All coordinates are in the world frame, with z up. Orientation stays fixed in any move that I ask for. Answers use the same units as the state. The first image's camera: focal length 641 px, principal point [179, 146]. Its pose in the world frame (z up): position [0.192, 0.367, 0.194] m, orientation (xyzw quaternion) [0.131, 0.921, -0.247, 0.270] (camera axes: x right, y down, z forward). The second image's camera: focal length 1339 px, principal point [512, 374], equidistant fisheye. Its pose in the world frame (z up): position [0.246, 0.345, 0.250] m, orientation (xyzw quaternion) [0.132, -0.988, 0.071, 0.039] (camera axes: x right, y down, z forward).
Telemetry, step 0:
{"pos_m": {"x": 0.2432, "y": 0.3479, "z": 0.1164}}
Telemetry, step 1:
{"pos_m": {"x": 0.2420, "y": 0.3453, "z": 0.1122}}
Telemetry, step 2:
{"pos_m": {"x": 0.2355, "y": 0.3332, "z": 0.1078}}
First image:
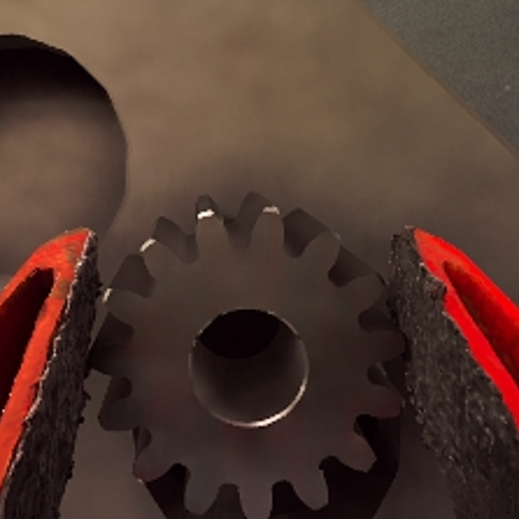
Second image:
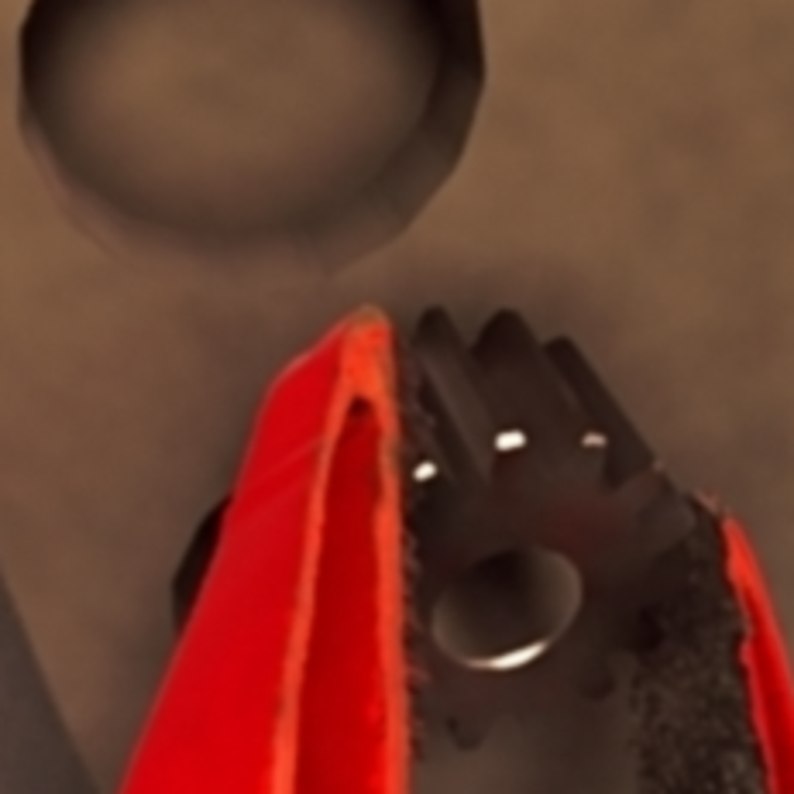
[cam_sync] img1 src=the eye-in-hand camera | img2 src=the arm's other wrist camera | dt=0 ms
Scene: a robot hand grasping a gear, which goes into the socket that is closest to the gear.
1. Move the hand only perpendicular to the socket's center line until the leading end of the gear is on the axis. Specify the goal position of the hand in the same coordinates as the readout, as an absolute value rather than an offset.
{"x": 0.2389, "y": 0.3520, "z": 0.0970}
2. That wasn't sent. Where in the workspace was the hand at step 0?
{"x": 0.2432, "y": 0.3479, "z": 0.1164}
